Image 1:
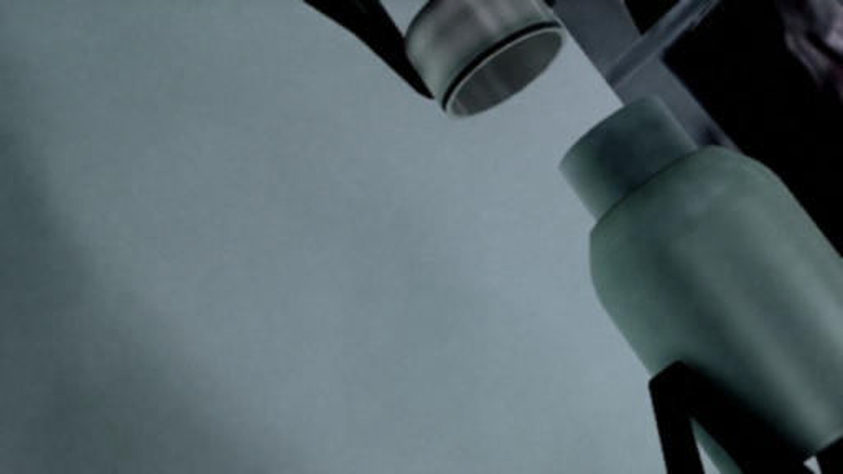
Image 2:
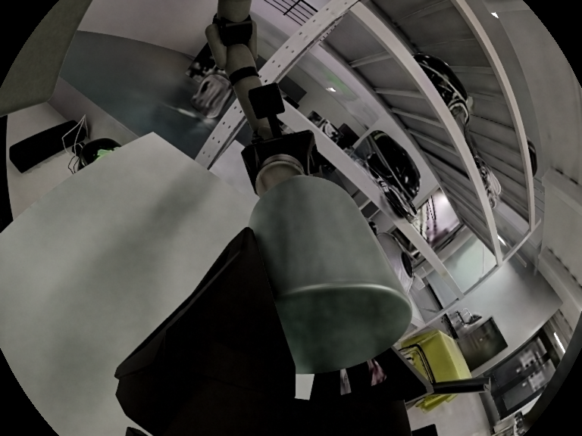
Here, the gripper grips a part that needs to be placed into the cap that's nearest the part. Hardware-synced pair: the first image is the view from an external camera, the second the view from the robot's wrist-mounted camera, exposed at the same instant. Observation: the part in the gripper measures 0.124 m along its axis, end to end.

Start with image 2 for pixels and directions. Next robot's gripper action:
Shift the part 16.8 mm left and 4.7 mm away from the camera. Then push it straight in.
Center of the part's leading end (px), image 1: x=609, y=134
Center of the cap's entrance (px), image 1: x=506, y=74
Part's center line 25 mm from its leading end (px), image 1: x=652, y=192
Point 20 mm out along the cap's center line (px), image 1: x=537, y=119
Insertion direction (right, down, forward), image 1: [-0.52, -0.81, 0.26]
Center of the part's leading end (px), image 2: x=300, y=199
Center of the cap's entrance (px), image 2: x=281, y=185
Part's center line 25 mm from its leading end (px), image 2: x=302, y=214
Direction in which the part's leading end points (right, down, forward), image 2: [-0.03, -0.51, 0.86]
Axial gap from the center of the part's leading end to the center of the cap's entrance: 40.3 mm
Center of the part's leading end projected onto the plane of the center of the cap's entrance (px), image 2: x=298, y=180
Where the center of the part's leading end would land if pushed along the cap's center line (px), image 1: x=545, y=43

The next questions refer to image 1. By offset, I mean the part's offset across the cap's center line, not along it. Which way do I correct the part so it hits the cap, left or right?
left

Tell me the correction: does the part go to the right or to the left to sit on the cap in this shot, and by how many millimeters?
To the left, 17.2 millimeters

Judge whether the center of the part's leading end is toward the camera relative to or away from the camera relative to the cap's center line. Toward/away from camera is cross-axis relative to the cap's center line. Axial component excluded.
Toward

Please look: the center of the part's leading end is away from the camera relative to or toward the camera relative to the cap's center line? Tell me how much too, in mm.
2.8 mm toward
